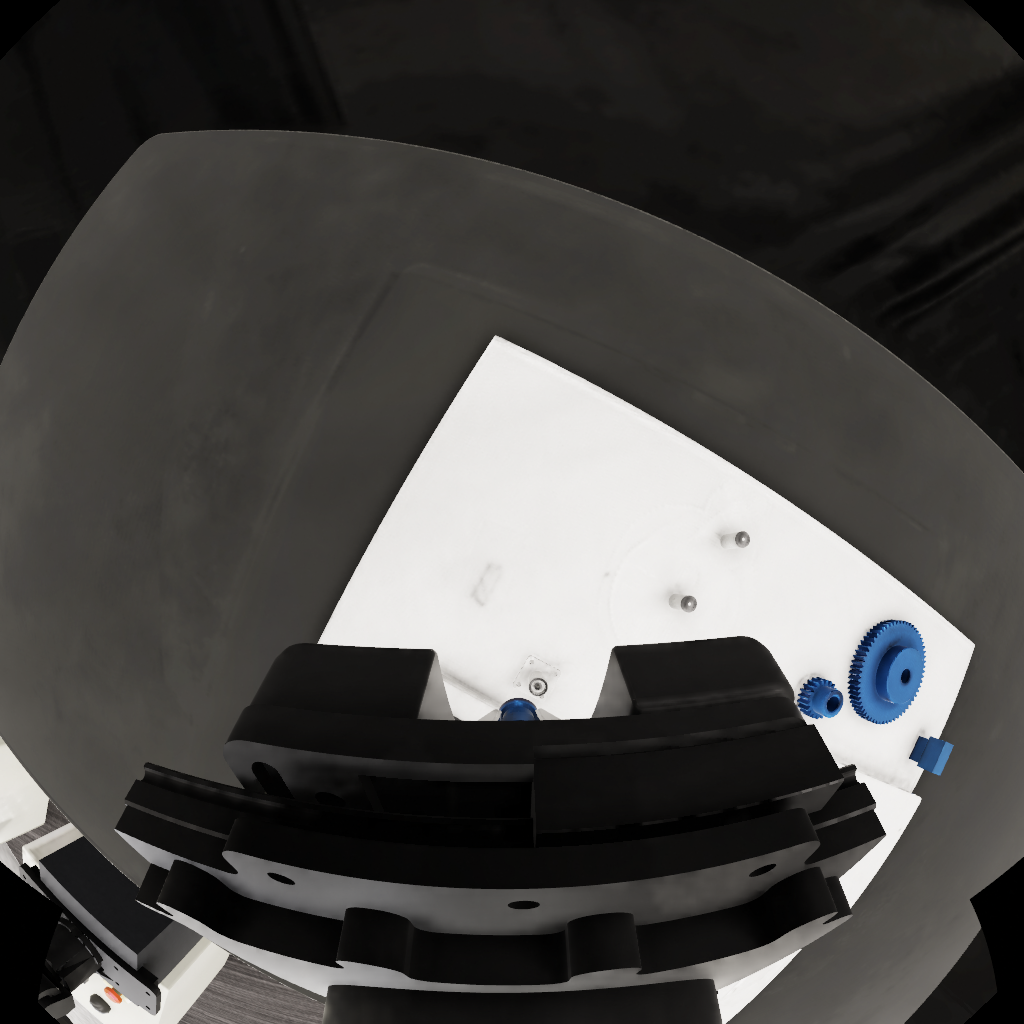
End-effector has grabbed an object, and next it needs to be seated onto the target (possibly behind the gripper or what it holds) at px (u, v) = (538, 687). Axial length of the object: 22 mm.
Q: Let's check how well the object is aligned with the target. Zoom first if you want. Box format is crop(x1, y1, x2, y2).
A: crop(470, 650, 570, 750)
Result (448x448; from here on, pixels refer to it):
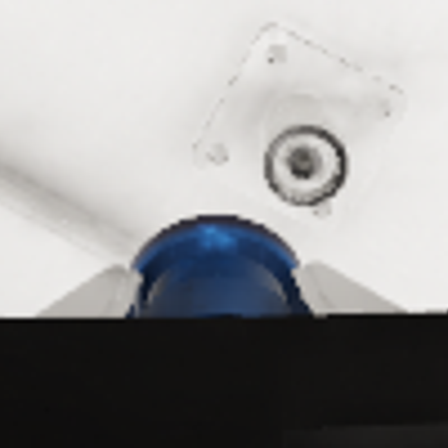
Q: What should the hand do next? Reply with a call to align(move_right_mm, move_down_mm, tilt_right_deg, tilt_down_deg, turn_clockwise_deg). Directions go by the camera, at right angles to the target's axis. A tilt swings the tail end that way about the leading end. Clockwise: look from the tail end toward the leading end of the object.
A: align(8.9, -0.5, -1, -14, 0)
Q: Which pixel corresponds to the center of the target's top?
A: [305, 167]
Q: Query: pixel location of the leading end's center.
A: [215, 286]
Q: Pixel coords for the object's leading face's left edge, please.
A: [125, 286]
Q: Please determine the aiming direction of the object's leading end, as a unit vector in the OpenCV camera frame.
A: [0.00, -0.13, 0.99]
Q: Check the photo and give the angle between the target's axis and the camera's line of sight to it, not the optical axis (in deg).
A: 15°
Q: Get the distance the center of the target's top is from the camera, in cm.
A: 21.0 cm
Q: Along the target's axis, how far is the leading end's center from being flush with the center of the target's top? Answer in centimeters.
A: Unclear from nearly end-on: probably 2.50 to 4.70 cm. A look from the side would help.
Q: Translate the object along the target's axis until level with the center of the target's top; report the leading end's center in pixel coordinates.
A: [214, 172]
